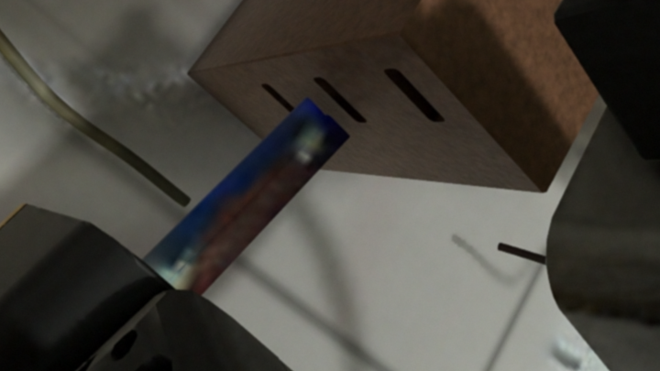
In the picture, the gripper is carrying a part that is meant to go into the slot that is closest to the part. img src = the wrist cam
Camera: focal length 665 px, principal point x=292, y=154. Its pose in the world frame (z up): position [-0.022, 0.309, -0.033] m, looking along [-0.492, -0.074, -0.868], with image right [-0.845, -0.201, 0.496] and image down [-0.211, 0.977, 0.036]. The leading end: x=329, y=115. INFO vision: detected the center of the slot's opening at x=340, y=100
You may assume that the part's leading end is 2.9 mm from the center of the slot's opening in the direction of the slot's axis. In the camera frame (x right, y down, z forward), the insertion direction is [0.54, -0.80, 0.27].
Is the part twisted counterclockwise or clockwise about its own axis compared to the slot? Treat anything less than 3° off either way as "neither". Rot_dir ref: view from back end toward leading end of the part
Counterclockwise
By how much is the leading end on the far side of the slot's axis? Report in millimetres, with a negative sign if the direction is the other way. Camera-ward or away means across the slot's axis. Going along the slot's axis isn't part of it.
2.0
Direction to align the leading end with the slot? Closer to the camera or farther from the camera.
Closer
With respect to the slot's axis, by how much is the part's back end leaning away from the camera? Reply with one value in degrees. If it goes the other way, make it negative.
11.0
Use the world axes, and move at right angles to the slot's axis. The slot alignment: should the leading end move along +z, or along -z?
+z
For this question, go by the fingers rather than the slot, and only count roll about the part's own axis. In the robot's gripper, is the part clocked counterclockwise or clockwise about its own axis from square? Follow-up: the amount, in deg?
Counterclockwise, 7.1°
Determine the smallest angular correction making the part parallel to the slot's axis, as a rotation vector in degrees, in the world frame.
[13, -6, 4]
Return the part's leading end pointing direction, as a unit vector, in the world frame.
[-0.48, -0.84, 0.25]
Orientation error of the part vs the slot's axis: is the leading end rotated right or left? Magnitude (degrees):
Right, 10.3°
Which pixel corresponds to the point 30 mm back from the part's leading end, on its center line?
x=215, y=233
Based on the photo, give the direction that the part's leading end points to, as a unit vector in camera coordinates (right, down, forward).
[0.69, -0.72, 0.08]
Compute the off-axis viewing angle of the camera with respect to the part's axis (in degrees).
80.7°
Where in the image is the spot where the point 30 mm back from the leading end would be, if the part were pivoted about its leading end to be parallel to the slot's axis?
x=238, y=251
